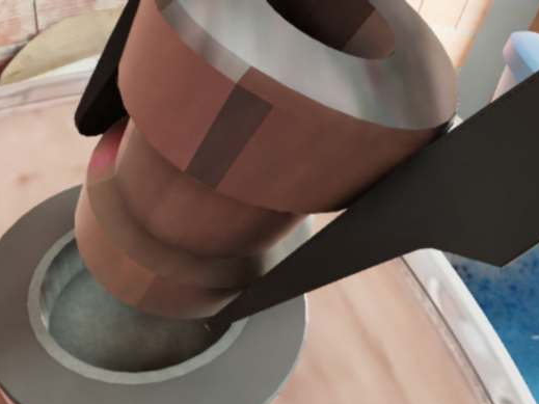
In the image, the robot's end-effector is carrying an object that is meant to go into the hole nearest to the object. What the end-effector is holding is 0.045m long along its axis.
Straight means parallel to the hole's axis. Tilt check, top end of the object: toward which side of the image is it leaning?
Right
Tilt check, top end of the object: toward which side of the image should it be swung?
Left
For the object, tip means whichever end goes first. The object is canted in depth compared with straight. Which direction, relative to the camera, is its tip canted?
Away from the camera
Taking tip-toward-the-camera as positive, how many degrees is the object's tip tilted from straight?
-12.8 degrees
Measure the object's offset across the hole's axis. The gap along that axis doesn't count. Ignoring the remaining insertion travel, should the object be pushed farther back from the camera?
No.
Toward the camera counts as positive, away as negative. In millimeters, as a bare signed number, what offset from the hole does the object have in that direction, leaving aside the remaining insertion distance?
-4
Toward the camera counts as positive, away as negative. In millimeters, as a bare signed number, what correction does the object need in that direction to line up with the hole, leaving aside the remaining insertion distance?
4
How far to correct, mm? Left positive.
6 mm
